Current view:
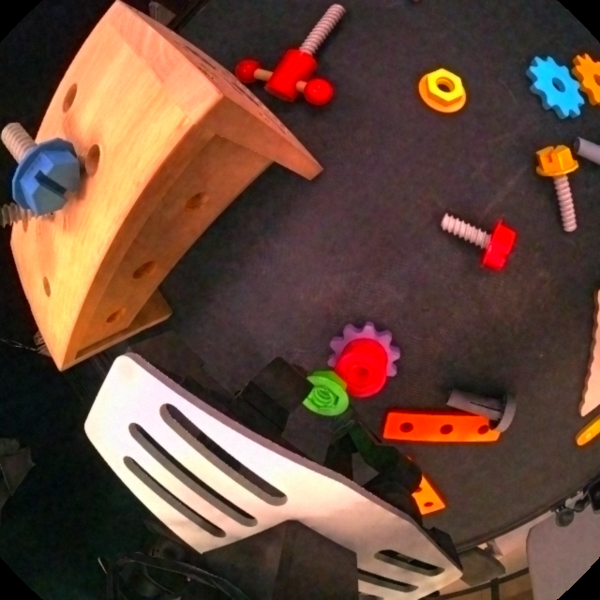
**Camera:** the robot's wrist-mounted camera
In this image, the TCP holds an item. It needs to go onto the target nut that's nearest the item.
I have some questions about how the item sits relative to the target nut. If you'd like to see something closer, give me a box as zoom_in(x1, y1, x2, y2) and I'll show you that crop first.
zoom_in(250, 270, 440, 460)
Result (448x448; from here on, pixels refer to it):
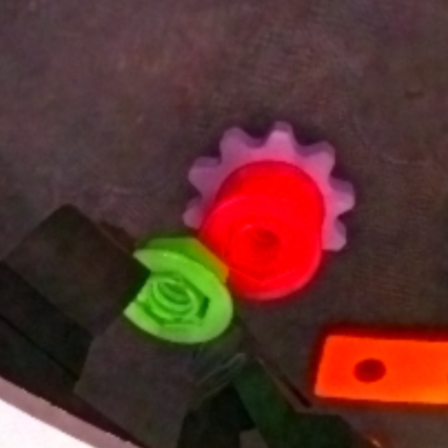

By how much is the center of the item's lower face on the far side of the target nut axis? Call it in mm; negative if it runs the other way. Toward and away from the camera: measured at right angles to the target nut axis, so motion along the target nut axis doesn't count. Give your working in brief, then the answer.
Leading end at x=184, y=270, target nut at x=258, y=249
Gap along the axis ≈ 2.5 mm
Pushed straight on, it lands at x=186, y=266
Its miss has a component of 36.2 px away from the camera
Scale that way ≈ 2.98 px/mm
Offset = 36.2 / 2.98 = 12.1 mm
Final answer: 12.1

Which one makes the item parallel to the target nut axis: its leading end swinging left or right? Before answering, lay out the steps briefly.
Leading end at x=184, y=270
10 mm back along its center line: x=172, y=294
If it were straight, that would be at x=176, y=290
The difference has a component of 2.8 px left
At about 3.71 px/mm, that's 2.8 / 3.71 = 0.8 mm
Its rear end leans asin(0.8 / 10) = 5° that way, so its leading end points right
Final answer: left

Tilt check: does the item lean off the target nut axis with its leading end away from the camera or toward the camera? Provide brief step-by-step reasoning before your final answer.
Leading end at x=184, y=270
10 mm back along its center line: x=172, y=294
If it were straight, that would be at x=176, y=290
The difference has a component of 5.4 px away from the camera
At about 2.92 px/mm, that's 5.4 / 2.92 = 1.8 mm
Its rear end leans asin(1.8 / 10) = 10° that way, so its leading end points toward the camera
Final answer: toward
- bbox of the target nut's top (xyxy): [196, 192, 322, 300]
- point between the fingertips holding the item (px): x=163, y=287
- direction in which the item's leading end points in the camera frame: [0.40, -0.41, 0.82]
